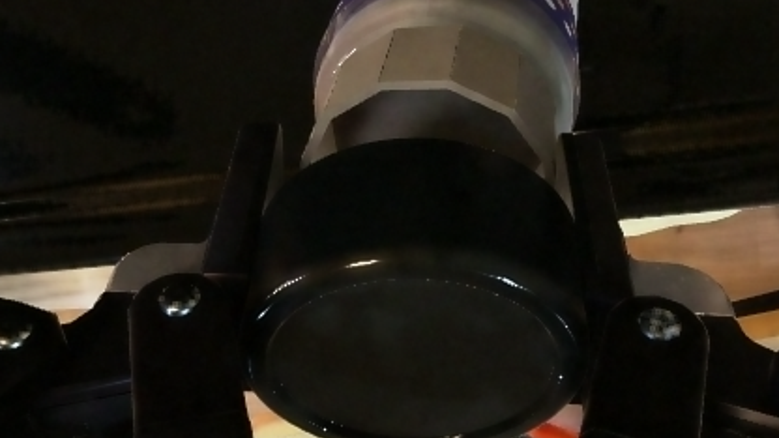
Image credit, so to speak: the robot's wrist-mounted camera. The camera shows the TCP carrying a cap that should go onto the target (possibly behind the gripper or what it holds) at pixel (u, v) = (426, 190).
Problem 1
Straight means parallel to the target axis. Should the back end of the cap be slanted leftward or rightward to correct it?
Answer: It should be slanted leftward.
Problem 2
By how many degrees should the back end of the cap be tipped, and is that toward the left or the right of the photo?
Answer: 7°, toward the left.
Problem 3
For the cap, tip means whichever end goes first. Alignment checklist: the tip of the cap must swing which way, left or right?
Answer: right
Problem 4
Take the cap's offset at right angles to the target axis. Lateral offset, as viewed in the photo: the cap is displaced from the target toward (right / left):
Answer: Right
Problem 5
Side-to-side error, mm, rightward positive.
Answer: 0.7 mm
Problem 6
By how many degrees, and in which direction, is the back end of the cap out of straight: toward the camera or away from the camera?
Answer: 9°, away from the camera
